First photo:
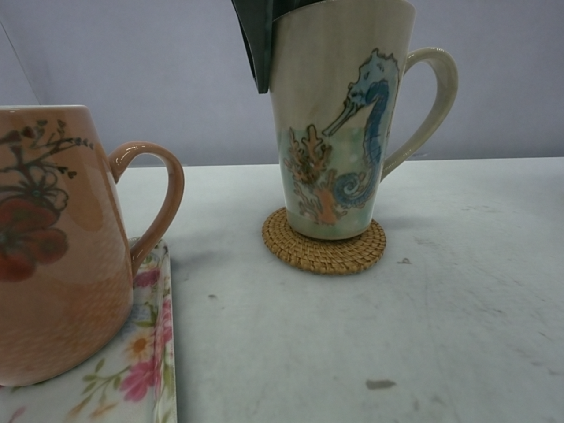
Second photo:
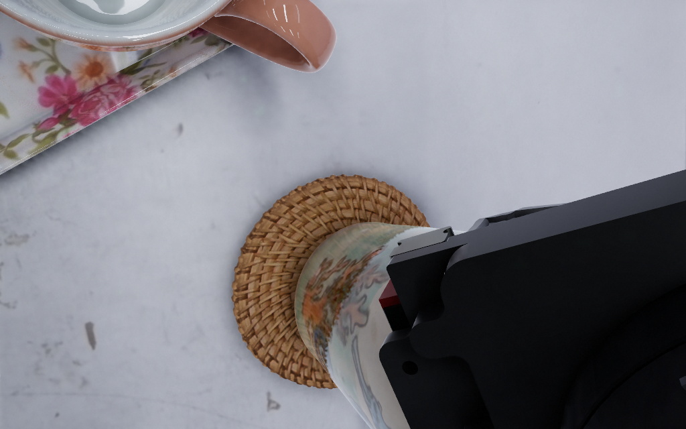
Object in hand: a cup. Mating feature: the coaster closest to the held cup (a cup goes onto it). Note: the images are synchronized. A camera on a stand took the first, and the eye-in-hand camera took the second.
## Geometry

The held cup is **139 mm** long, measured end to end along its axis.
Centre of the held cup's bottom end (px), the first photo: [327, 217]
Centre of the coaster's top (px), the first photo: [323, 226]
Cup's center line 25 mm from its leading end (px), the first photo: [328, 193]
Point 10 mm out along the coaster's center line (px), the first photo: [324, 216]
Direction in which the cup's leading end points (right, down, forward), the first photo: [0.07, 0.90, 0.44]
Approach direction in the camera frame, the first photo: [0.00, 0.88, 0.47]
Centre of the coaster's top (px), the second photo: [345, 288]
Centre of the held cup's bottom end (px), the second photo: [366, 297]
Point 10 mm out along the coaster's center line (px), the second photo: [352, 295]
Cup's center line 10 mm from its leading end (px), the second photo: [375, 302]
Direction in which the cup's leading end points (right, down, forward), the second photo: [-0.39, -0.10, 0.91]
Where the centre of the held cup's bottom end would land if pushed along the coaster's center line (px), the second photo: [364, 295]
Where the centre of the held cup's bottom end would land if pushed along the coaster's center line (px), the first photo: [327, 220]

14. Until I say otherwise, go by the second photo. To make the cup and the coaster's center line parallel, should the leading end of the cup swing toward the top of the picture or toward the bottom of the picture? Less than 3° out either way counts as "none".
Up

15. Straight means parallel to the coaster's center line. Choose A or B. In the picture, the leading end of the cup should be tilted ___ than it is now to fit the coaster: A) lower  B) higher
B

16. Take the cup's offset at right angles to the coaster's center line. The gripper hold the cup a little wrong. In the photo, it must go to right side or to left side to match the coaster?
Left side

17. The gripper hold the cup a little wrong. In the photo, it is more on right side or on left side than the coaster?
Right side

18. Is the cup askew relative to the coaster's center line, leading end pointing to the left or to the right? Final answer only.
Left

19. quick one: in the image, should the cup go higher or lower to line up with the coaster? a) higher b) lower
a
